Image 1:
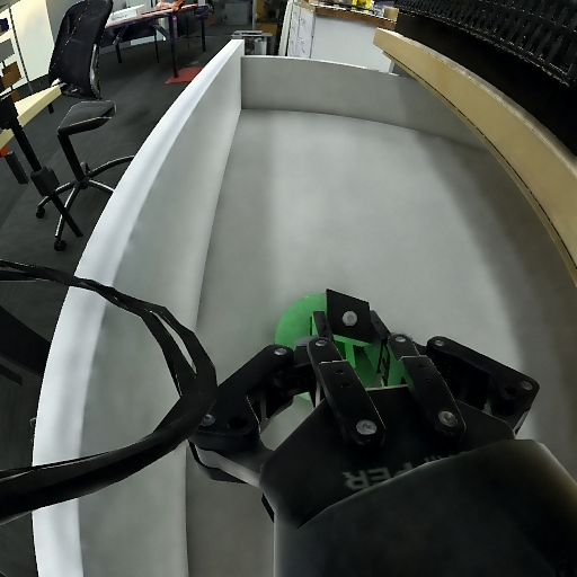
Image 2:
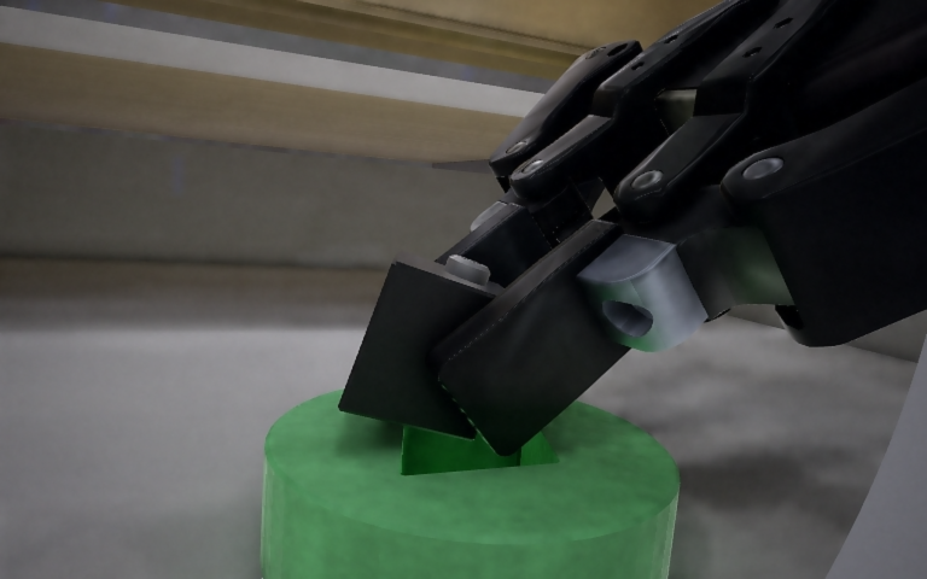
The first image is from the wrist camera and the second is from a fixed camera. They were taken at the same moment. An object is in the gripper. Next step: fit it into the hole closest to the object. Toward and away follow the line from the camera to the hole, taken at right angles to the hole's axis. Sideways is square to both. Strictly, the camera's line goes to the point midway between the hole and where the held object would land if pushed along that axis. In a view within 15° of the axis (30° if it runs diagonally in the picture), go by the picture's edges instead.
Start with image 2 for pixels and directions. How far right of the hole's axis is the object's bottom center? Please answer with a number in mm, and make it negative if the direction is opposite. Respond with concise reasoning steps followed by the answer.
Bottom at (405, 401), hole at (472, 435)
Gap along the axis ≈ 4.9 mm
Pushed straight in, it lands at (404, 427)
Its miss has a component of 68.8 px left
Scale that way ≈ 5.51 px/mm
Offset = 68.8 / 5.51 = 12.5 mm
So: -12.5
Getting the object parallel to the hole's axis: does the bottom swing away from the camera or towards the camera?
Away
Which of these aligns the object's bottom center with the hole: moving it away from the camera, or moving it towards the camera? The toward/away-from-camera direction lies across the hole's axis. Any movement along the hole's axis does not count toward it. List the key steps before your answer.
Image 2: bottom at (405, 401), hole at (472, 435)
Image 1: bottom at (341, 322), hole at (332, 341)
Let g be the gap along the axis, d the offset away from image 2's camera, and s the offset to the right in image 2
s ≈ -12.5 mm
In image 2 it looks 4.9 mm out along the axis: 0.94 g + 0.35 d + 0.02 s = 4.9
In image 1 it looks -1.4 mm across the axis (right is positive): 0.98 d + 0.22 s = -1.4
Solving: g = 5.0 mm, d = 1.4 mm
So: Towards
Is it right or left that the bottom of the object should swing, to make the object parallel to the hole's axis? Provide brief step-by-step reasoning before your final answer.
Bottom at (405, 401)
20 mm back along its center line: (445, 299)
If it were straight, that would be at (413, 293)
The difference has a component of 32.3 px right
At about 5.63 px/mm, that's 32.3 / 5.63 = 5.7 mm
Its top leans asin(5.7 / 20) = 17° that way, so its bottom points left
So: Right
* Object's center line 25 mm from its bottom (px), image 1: (350, 315)
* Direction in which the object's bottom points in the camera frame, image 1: [0.00, 0.26, 0.97]
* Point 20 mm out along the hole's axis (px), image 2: (481, 327)
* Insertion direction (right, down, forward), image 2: [-0.08, 0.99, 0.14]
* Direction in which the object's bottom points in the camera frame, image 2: [-0.36, 0.93, 0.10]
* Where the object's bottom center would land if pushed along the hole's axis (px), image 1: (339, 325)
